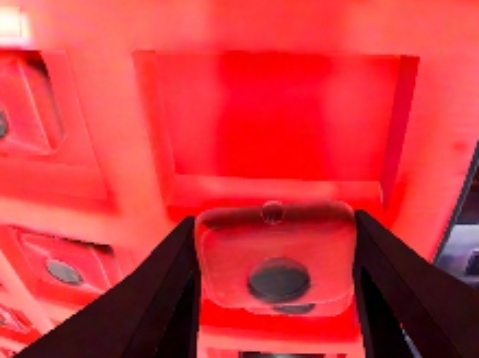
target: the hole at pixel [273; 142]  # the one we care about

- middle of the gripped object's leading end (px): (276, 248)
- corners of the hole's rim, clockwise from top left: (130, 48), (421, 54), (387, 214), (163, 205)
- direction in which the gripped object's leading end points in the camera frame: [-0.02, -0.45, 0.89]
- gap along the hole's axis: 6 mm
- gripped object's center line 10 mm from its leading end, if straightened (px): (274, 278)
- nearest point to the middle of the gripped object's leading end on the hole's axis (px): (272, 158)
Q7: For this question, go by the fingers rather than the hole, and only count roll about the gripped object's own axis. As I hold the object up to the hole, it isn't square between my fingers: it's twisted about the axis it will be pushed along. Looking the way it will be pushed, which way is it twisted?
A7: Counterclockwise
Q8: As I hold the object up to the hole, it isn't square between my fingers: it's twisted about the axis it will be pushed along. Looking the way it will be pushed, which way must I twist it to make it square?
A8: Clockwise
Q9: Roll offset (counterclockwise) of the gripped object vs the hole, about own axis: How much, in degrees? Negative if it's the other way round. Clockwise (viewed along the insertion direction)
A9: 4
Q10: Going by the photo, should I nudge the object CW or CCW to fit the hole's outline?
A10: Nudge it 4° CW.
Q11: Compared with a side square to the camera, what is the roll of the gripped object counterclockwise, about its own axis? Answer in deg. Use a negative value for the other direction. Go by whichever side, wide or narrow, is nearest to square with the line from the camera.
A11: 1
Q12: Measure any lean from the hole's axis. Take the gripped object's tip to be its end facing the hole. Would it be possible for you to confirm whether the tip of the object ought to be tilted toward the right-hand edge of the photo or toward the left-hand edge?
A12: It ought to be tilted toward the right-hand edge.
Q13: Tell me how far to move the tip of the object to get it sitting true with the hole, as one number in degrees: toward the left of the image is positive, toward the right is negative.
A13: -5°
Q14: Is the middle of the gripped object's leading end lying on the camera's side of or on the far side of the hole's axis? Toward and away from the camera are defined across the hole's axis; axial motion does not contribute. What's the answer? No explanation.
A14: far side
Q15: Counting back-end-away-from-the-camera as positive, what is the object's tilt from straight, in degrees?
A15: -6 degrees
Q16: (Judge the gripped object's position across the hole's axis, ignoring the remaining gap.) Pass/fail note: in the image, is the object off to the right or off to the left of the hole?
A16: Off to the right
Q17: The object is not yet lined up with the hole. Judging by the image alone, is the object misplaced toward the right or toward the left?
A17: Toward the right
